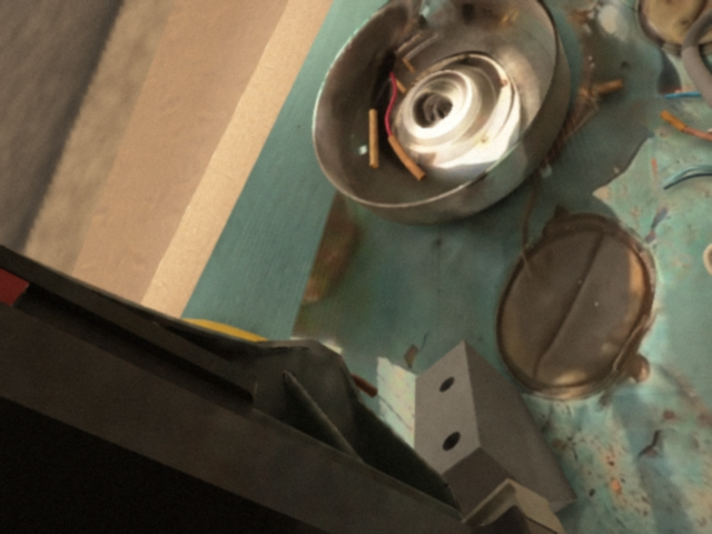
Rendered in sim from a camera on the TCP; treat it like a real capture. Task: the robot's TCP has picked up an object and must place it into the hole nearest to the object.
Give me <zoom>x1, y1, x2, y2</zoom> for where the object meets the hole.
<zoom>310, 320, 500, 510</zoom>
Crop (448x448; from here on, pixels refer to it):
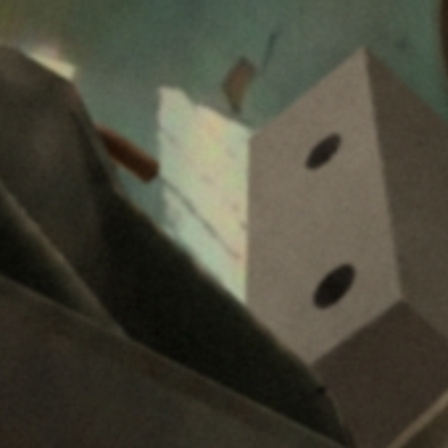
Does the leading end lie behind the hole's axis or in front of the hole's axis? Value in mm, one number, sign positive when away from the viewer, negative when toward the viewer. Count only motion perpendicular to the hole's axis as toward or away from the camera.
+5.6
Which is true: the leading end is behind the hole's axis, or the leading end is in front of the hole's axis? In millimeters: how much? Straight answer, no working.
5.6 mm behind
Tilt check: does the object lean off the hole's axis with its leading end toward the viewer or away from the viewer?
Away
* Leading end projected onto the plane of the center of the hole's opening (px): [296, 300]
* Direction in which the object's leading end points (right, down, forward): [0.75, 0.51, 0.42]
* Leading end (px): [151, 171]
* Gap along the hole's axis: 28.3 mm
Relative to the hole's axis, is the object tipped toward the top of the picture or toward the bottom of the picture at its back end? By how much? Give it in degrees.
10.1° down
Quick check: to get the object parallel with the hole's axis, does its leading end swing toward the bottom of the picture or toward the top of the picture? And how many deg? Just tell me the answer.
10.1° down
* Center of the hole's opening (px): [334, 286]
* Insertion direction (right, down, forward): [0.72, 0.67, 0.17]
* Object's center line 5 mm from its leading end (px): [124, 156]
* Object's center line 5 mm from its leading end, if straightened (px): [125, 148]
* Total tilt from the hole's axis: 17.5°
